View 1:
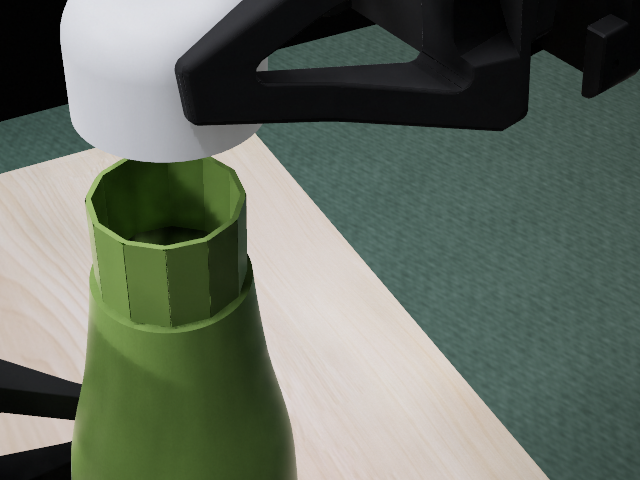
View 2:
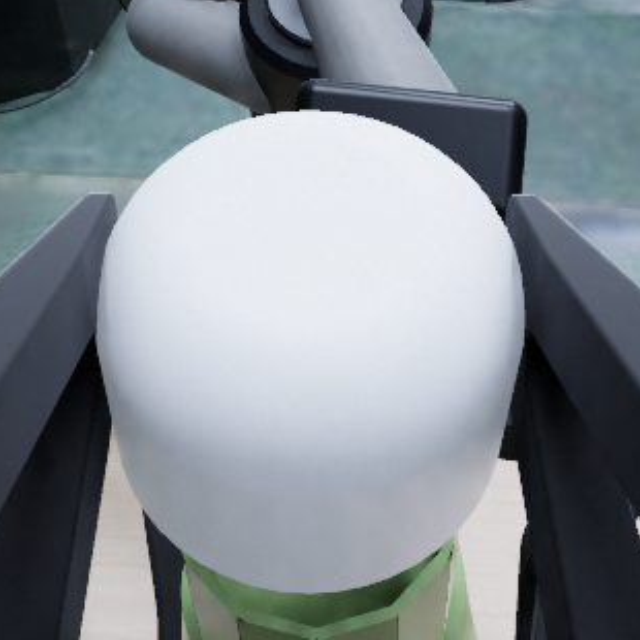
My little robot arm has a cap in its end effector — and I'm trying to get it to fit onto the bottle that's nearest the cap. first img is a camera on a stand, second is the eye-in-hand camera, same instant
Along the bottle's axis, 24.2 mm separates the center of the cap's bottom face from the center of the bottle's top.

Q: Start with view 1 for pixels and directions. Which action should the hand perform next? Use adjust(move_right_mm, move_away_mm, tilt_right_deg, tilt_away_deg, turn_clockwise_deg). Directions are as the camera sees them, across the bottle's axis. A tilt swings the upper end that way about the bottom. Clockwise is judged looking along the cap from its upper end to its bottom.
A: adjust(-2.0, -1.0, 1, -3, 0)
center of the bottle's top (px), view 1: [166, 195]
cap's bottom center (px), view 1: [170, 107]
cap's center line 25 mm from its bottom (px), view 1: [162, 3]
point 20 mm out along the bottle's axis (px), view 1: [161, 126]
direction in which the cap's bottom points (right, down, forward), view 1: [-0.02, 0.78, 0.62]
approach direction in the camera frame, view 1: [-0.04, 0.75, 0.66]
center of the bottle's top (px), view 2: [316, 485]
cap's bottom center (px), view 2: [309, 396]
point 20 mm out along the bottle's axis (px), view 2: [311, 399]
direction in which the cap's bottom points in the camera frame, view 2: [-0.02, 0.75, 0.66]
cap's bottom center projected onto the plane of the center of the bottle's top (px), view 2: [316, 502]
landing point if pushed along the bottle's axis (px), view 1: [174, 192]
